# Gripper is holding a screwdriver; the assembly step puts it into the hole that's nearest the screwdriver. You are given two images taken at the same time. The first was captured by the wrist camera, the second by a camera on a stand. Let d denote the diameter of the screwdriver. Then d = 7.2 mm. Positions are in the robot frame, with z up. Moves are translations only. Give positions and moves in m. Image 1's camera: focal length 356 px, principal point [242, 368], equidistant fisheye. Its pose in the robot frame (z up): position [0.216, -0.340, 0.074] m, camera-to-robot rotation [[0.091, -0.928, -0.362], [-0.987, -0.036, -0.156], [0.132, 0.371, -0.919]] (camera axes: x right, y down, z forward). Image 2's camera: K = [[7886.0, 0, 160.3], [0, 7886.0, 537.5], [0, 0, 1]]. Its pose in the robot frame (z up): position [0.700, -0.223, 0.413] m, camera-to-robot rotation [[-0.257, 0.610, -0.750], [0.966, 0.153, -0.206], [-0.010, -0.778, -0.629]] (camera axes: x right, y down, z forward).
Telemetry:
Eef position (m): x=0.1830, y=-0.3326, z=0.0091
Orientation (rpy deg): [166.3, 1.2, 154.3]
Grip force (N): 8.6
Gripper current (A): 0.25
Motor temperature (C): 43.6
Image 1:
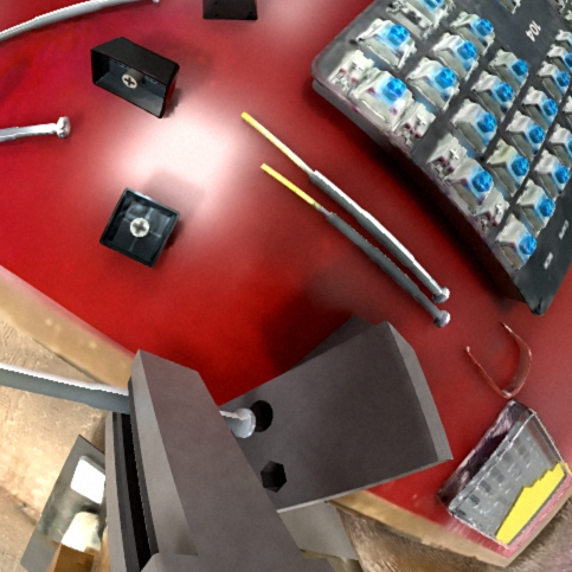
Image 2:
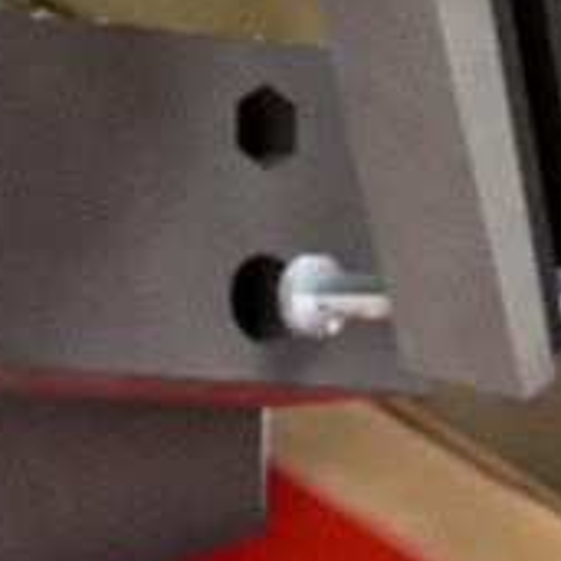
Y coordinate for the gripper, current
-0.3326 m

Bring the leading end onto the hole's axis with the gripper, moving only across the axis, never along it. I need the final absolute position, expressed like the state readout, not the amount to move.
x=0.1860, y=-0.3352, z=0.0106
